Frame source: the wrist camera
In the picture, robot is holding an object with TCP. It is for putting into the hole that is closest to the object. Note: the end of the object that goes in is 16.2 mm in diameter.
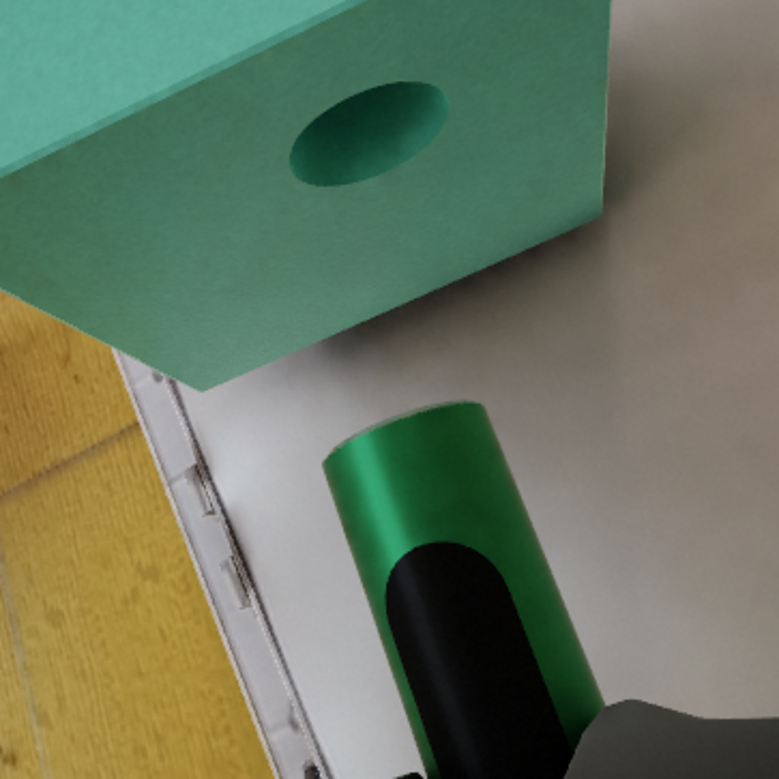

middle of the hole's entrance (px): (369, 137)
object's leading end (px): (401, 430)
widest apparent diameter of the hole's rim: 173 px
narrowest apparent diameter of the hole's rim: 83 px
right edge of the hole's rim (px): (450, 102)
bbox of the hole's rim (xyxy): [289, 82, 449, 186]
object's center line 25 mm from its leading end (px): (502, 704)
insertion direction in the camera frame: [-0.35, -0.88, 0.32]
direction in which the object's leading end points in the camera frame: [-0.32, -0.89, 0.32]
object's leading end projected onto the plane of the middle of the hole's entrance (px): (278, 126)

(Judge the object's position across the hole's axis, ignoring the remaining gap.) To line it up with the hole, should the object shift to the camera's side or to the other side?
the other side

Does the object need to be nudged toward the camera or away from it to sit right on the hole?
Away from it

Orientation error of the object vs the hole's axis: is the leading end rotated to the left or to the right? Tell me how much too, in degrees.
right, 1.5 degrees

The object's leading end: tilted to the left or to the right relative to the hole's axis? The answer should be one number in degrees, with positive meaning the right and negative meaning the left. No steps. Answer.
1.5

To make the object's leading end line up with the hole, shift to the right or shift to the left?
right

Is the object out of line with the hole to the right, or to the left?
left

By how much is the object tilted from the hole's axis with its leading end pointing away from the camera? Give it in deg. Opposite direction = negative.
0.6
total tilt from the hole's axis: 1.6 degrees
